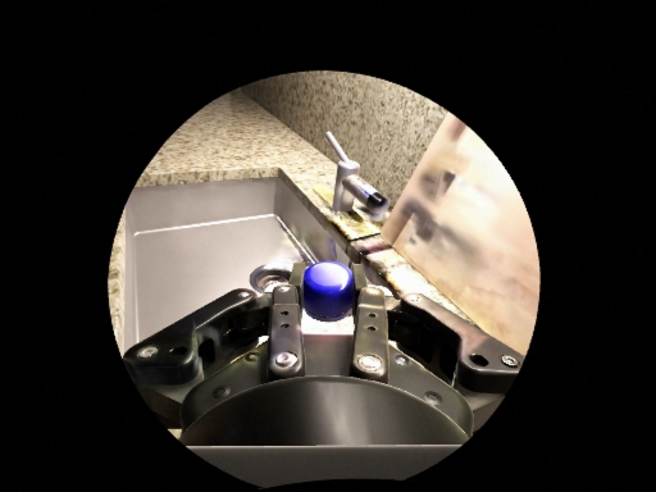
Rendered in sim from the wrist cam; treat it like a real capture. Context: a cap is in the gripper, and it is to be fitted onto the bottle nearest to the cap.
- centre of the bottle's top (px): [322, 321]
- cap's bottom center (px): [328, 303]
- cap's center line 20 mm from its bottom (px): [327, 278]
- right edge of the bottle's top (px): [342, 324]
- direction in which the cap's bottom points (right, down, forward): [0.01, 0.83, 0.56]
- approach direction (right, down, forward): [-0.12, 0.81, 0.57]
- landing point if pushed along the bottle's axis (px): [326, 316]
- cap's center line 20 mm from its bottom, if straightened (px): [332, 279]
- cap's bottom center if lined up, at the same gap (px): [324, 308]
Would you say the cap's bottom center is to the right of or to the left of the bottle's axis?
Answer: right
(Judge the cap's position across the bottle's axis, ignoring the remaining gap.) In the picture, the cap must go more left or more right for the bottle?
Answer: More left
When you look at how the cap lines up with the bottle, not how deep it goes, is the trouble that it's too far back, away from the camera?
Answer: Yes
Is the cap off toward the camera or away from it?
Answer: away
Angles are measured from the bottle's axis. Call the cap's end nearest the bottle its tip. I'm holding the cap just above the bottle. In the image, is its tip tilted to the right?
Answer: Yes
